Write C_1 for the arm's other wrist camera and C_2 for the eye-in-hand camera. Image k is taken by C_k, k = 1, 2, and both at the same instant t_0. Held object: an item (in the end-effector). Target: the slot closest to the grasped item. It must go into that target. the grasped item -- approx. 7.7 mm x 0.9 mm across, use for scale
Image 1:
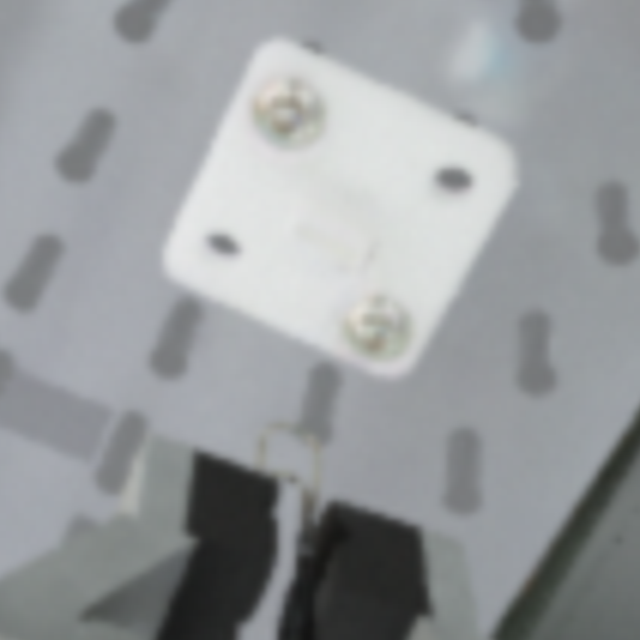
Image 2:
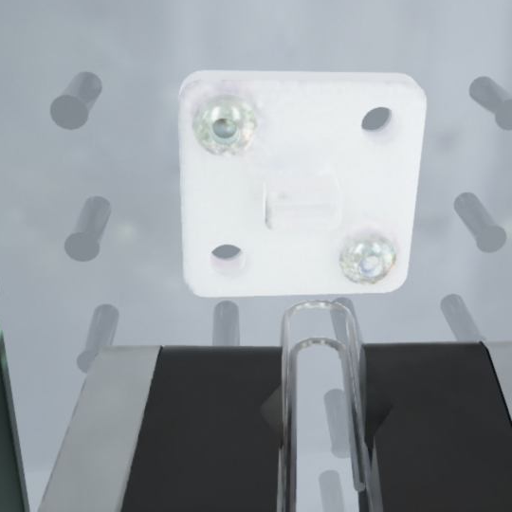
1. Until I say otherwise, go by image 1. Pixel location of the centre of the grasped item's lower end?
(293, 425)
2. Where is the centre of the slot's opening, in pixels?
(329, 243)
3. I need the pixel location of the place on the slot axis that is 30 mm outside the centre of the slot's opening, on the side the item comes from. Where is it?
(299, 366)
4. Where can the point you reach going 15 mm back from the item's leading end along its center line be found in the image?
(281, 522)
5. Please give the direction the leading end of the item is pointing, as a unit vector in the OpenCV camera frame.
[0.12, -0.48, 0.87]
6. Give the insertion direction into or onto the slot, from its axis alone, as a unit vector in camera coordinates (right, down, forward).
[0.18, -0.35, 0.92]
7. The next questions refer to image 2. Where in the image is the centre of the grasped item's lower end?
(316, 301)
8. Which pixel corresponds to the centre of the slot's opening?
(304, 211)
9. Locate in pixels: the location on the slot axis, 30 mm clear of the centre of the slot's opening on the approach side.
(329, 326)
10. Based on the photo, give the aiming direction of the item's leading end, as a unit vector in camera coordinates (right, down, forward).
[-0.02, -0.27, 0.96]
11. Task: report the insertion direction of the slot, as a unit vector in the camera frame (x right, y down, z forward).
[-0.12, -0.37, 0.92]
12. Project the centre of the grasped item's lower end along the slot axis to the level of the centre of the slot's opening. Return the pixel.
(291, 178)
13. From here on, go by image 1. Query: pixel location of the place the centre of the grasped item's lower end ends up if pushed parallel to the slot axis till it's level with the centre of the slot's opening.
(327, 282)
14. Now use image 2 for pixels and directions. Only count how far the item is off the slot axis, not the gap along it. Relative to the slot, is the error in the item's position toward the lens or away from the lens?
Toward the lens
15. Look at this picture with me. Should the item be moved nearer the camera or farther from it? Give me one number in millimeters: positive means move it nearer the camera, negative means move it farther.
-6.1 mm
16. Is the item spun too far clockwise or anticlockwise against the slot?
anticlockwise
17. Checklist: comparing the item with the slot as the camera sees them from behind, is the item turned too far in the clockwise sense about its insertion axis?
No
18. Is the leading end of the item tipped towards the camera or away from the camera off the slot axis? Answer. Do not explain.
Away
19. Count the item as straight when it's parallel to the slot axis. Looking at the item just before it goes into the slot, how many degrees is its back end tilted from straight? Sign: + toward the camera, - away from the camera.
+7°
